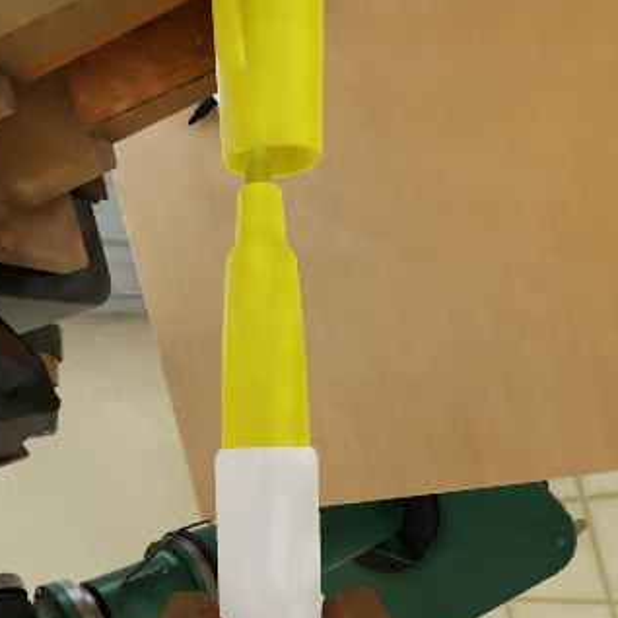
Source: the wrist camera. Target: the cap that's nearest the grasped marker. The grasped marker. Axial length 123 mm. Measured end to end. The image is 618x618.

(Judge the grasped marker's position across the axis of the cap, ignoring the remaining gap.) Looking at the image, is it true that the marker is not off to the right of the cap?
Yes
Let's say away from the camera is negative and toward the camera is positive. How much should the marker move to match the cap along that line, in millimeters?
-9 mm
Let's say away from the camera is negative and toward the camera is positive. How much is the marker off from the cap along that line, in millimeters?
+9 mm
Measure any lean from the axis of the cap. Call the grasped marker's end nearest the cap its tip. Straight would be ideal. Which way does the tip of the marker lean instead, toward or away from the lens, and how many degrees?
Away from the lens, 13.7°
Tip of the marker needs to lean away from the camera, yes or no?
No
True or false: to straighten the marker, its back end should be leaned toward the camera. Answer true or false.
false
